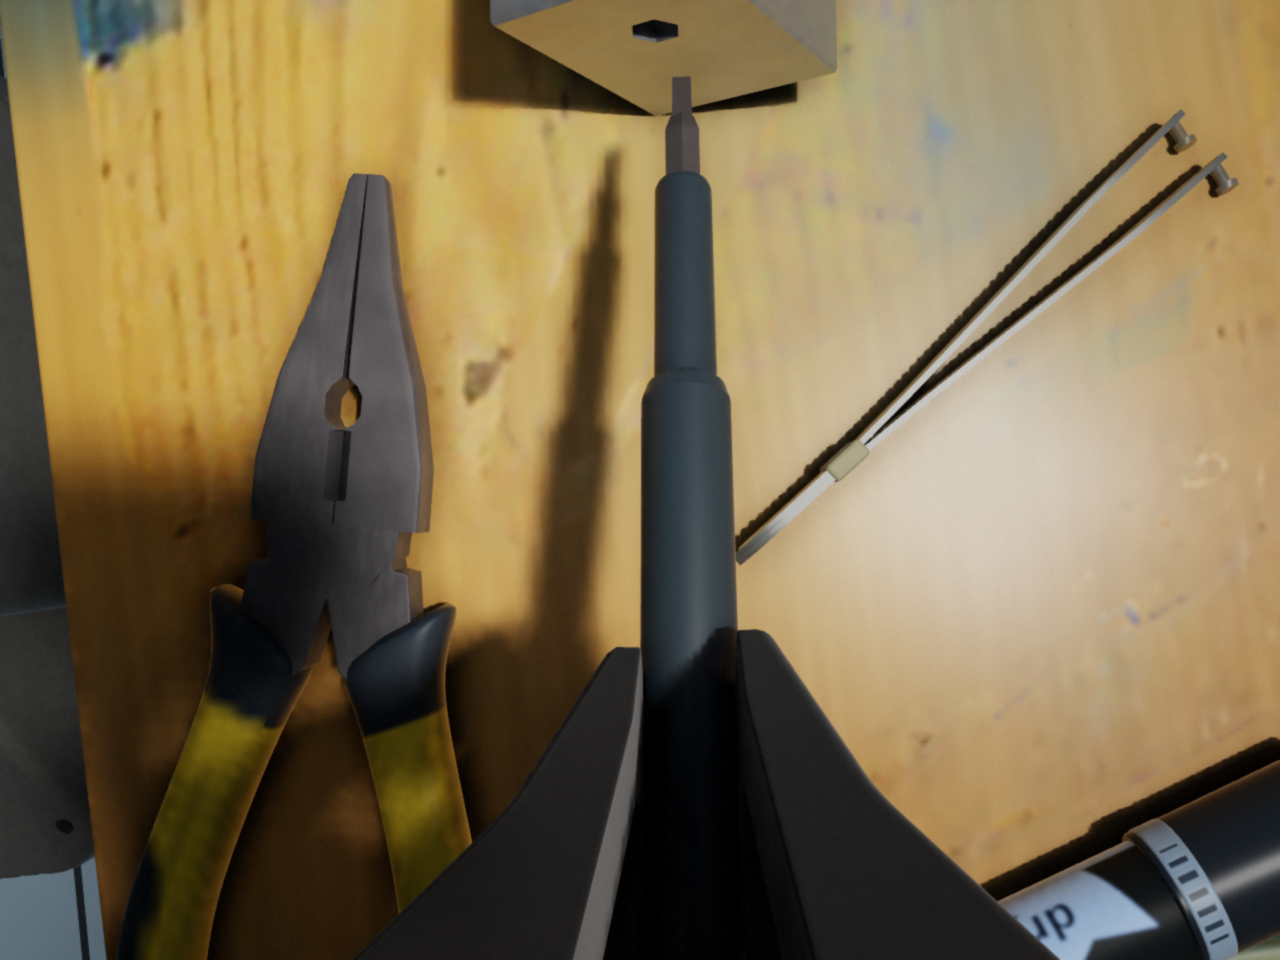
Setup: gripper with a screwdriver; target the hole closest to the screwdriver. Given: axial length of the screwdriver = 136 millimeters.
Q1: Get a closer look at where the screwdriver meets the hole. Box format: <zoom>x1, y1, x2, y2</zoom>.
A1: <zoom>500, 0, 900, 400</zoom>
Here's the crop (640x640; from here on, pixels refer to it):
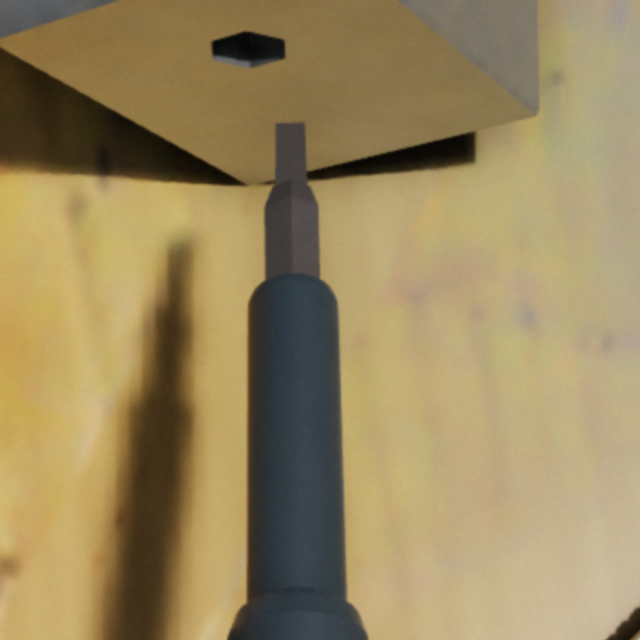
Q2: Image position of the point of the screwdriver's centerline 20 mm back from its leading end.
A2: (293, 324)
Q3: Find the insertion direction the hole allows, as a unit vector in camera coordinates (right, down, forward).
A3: [-0.02, -1.00, 0.03]
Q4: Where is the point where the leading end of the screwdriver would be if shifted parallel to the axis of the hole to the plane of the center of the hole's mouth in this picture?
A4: (288, 34)
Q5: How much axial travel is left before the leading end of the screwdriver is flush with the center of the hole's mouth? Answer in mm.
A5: 7.5 mm
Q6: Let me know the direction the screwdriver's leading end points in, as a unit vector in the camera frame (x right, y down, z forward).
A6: [0.00, -0.92, 0.38]
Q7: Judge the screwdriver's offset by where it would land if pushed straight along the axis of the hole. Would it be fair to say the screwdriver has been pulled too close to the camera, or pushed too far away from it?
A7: pulled
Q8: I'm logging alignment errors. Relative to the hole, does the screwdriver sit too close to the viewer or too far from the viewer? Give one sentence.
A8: It sits too close to the viewer.
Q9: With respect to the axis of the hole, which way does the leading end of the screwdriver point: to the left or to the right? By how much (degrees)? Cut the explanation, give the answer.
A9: 0 deg
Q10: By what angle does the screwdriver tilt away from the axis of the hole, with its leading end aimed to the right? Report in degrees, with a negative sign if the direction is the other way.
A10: 0
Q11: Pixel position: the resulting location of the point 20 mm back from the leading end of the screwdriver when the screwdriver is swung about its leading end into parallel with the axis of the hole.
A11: (295, 364)
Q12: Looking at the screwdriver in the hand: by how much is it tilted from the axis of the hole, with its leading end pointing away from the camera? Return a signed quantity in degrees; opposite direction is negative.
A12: 21
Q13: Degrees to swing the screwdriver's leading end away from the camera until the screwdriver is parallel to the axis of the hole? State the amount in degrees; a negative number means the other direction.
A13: -21
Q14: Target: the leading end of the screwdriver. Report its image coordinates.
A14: (290, 124)
